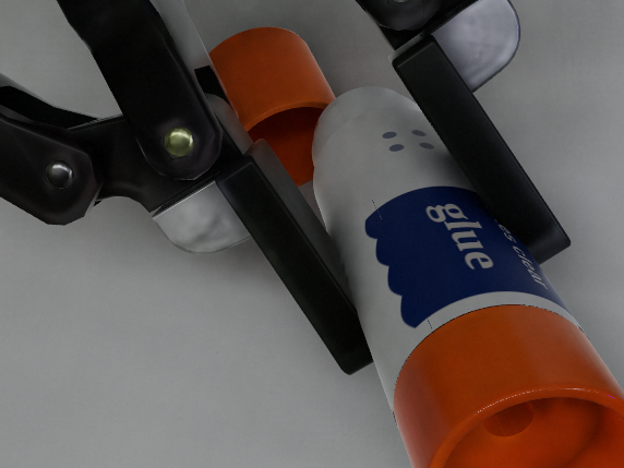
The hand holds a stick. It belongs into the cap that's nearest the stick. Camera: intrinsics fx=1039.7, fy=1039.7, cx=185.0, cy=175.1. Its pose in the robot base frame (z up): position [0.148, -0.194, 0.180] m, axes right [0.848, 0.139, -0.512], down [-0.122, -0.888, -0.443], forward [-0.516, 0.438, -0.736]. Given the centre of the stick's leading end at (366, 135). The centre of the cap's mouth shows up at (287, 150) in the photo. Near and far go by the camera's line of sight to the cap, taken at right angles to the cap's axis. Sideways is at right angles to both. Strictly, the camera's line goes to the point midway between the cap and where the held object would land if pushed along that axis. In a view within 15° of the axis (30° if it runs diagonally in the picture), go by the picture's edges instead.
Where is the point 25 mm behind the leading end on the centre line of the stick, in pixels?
(396, 195)
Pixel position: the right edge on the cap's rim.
(341, 123)
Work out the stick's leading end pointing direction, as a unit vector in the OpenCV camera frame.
[-0.06, -0.45, 0.89]
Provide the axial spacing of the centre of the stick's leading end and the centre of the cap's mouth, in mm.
6.9 mm
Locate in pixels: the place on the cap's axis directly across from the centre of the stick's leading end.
(298, 174)
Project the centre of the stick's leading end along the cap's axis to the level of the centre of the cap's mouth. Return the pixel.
(353, 111)
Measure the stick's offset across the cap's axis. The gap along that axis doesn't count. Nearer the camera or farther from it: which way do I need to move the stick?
Farther from it.
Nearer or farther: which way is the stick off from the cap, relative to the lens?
Nearer
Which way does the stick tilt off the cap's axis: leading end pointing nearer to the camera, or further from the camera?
Further
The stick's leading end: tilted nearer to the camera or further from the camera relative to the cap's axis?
Further
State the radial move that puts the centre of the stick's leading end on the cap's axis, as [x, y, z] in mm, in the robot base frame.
[-13.7, -7.2, 0.8]
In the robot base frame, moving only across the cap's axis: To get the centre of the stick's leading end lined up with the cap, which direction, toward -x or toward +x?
-x
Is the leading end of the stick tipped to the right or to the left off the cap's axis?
Right
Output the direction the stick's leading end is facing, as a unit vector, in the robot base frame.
[-0.45, 0.78, -0.42]
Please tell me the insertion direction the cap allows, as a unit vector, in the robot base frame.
[-0.46, 0.89, 0.00]
